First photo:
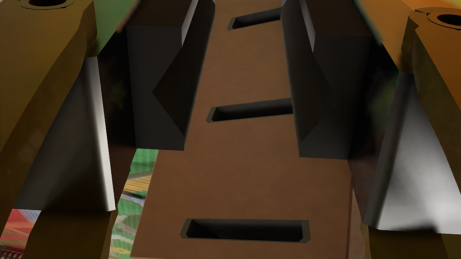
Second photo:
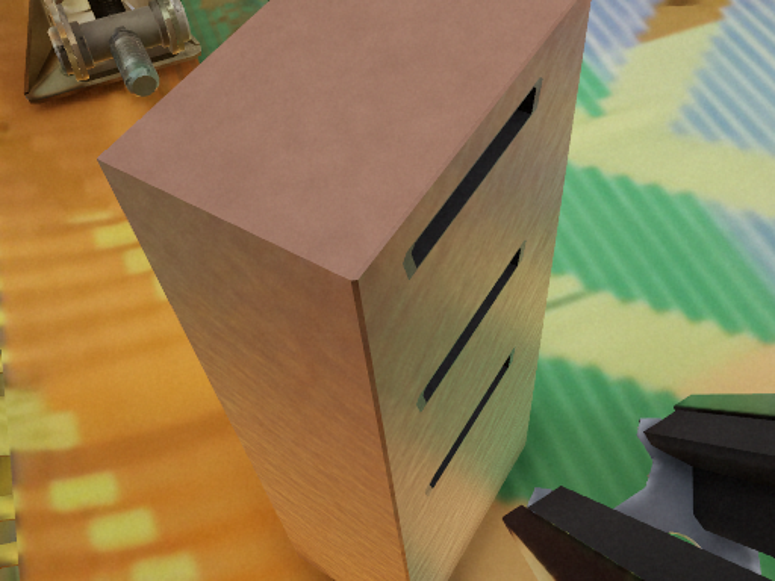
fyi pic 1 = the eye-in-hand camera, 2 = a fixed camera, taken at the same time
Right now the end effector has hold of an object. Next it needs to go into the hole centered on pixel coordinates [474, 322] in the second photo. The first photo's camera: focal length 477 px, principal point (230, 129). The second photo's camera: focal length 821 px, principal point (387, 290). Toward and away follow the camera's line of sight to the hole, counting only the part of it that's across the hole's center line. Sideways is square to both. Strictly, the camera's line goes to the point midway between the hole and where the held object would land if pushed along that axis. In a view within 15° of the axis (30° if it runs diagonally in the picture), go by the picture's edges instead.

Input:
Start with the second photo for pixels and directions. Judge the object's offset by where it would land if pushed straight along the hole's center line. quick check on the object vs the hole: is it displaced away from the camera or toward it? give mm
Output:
away from the camera, 12.2 mm

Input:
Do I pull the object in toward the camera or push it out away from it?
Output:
Pull it in toward the camera, 12.2 mm.

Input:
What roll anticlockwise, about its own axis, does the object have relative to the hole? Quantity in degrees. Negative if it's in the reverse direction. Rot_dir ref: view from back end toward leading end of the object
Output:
+10

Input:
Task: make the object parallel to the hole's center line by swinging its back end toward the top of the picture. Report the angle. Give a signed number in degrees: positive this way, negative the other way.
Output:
+29

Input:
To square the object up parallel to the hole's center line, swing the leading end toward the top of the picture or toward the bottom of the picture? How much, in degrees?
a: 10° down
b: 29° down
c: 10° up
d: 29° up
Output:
b
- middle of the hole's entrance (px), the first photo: (261, 109)
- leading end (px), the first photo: (248, 9)
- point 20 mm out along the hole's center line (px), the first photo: (233, 73)
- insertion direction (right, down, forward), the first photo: [0.46, 0.48, 0.75]
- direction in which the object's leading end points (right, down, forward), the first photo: [-0.01, 0.64, 0.76]
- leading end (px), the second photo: (587, 453)
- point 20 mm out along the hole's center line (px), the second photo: (574, 369)
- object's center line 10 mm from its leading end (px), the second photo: (620, 499)
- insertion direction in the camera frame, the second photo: [-0.84, -0.40, 0.36]
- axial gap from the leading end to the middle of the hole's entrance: 27.2 mm
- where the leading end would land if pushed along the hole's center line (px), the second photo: (460, 388)
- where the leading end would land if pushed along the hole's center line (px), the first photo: (283, 64)
